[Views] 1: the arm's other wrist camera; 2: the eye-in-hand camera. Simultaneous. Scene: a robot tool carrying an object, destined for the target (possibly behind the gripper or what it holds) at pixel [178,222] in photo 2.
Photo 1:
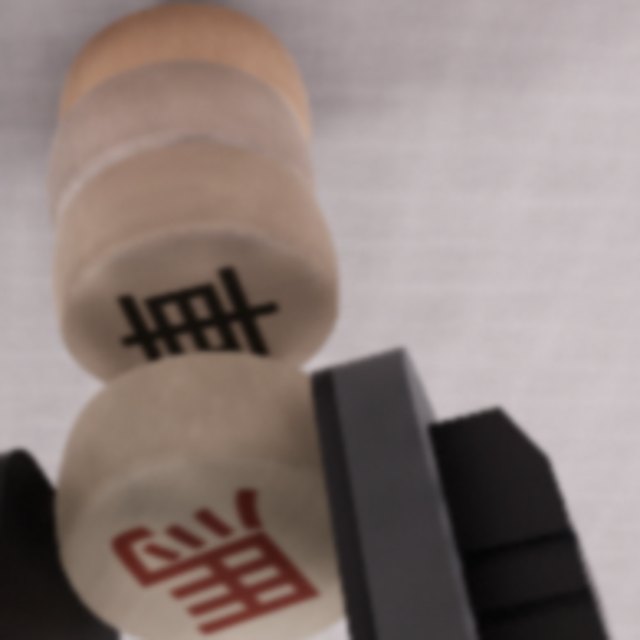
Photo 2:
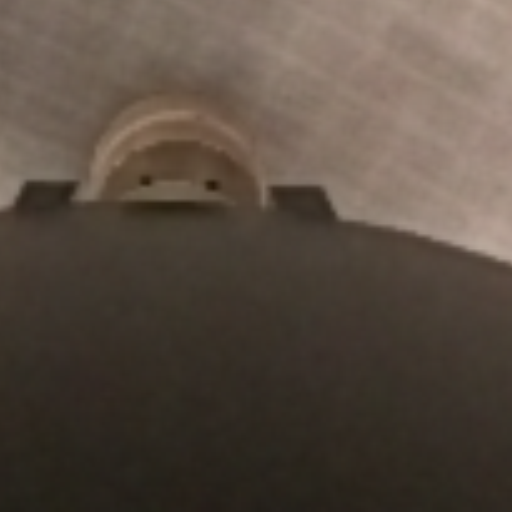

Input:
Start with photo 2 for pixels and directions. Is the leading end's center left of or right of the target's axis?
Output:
Left

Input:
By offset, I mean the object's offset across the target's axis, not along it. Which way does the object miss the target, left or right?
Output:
left

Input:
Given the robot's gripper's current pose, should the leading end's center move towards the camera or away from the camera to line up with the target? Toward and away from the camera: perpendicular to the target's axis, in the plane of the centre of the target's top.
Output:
Towards

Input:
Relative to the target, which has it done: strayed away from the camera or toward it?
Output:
away

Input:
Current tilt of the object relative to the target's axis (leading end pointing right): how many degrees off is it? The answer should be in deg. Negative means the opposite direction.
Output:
1

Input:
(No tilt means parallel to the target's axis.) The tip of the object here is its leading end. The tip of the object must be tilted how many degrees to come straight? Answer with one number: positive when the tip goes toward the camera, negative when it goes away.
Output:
+8°

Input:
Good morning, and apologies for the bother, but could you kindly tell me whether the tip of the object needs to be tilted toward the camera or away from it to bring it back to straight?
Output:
Toward

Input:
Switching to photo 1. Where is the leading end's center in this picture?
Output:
(215, 452)

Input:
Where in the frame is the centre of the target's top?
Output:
(199, 324)

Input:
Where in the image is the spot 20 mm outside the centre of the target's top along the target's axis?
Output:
(225, 538)

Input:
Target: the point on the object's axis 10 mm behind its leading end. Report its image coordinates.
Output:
(220, 558)

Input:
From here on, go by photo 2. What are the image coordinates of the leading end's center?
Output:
(173, 271)

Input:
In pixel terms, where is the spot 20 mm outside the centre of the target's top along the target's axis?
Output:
(179, 281)

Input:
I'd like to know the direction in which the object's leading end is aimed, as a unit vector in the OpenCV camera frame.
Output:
[0.00, -0.25, 0.97]

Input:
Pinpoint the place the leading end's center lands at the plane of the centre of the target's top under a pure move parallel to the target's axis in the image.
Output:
(173, 239)

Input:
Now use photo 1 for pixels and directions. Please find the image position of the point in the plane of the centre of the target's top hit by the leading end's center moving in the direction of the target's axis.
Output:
(201, 343)
